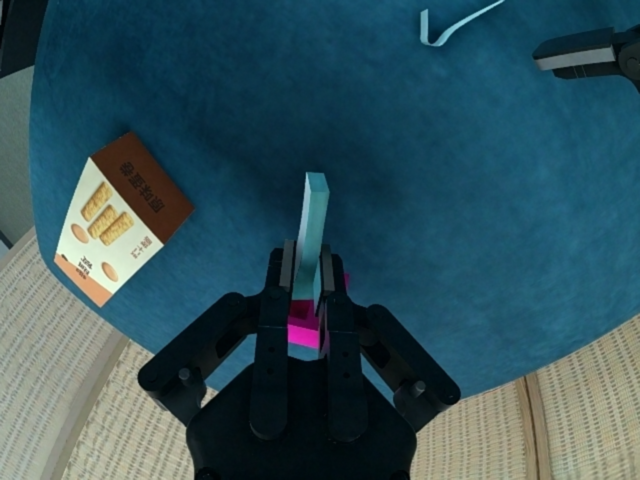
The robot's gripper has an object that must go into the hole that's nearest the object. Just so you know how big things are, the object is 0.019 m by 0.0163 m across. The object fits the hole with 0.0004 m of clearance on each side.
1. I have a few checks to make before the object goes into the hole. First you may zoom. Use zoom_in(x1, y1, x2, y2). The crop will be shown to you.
zoom_in(180, 170, 380, 370)
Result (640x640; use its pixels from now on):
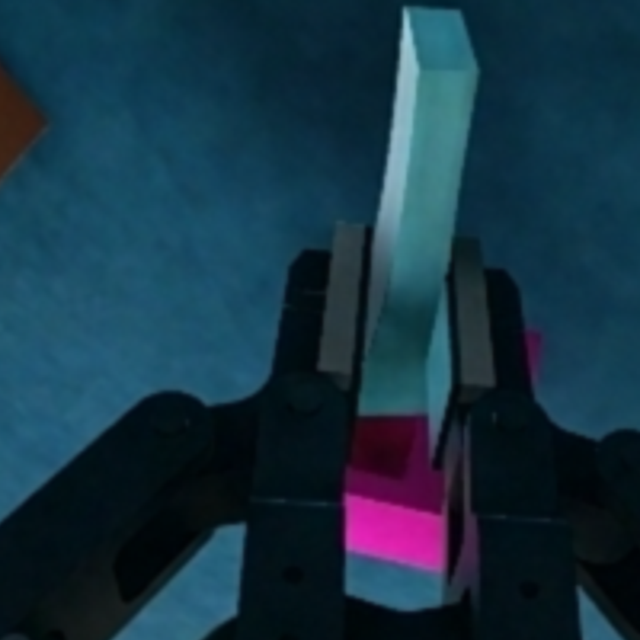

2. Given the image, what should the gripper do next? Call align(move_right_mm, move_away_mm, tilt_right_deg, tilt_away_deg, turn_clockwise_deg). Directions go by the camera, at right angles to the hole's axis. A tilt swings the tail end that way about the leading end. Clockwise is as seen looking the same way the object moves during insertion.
align(0.3, 8.8, 0, -1, 18)

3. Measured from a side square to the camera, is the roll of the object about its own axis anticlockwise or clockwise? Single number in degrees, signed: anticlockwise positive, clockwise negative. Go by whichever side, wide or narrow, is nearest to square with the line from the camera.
10.2

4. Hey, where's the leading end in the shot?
(381, 377)

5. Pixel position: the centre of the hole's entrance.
(375, 438)

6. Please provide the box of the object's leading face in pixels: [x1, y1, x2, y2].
[338, 342, 427, 414]

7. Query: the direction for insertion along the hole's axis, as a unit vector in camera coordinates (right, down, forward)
[-0.13, 0.76, 0.64]

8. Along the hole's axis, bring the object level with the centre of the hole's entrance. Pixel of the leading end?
(370, 469)
